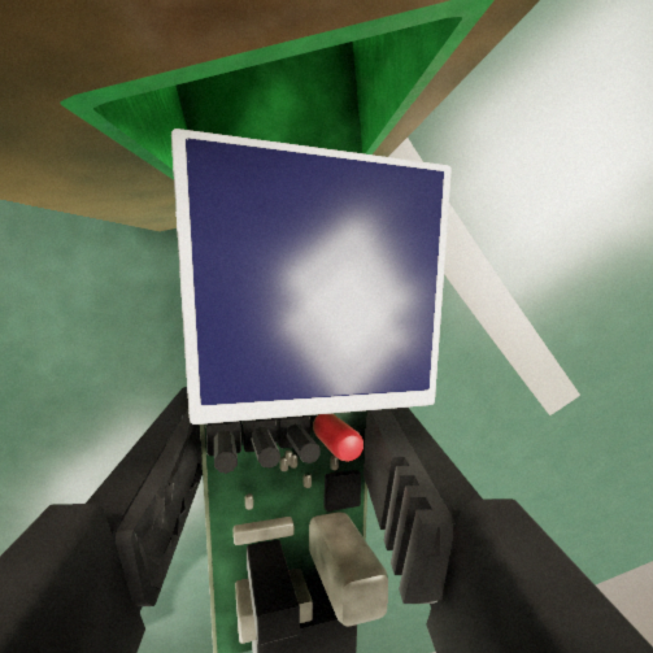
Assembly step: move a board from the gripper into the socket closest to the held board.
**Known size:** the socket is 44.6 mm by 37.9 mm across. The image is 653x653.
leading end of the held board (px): (288, 208)
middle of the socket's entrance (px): (278, 141)
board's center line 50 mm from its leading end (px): (290, 471)
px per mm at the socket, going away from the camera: 2.1
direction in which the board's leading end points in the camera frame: [-0.01, -0.99, -0.16]
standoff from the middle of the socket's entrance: 0.0100 m
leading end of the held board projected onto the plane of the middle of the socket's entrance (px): (276, 142)

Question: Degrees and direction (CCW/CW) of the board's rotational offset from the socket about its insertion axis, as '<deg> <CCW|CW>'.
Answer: 14.9 CW

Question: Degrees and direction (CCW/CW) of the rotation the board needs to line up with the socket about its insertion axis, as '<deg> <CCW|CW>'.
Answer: 14.9 CCW

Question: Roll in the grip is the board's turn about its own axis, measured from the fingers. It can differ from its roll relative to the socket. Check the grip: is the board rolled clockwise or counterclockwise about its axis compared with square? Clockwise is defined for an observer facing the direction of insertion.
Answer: clockwise

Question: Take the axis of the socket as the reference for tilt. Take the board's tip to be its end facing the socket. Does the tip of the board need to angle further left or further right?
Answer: Further left

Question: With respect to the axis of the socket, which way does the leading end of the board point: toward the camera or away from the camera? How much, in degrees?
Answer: away, 11.6°

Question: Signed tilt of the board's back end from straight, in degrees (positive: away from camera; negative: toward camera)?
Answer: -11.6°
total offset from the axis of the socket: 0.0004 m
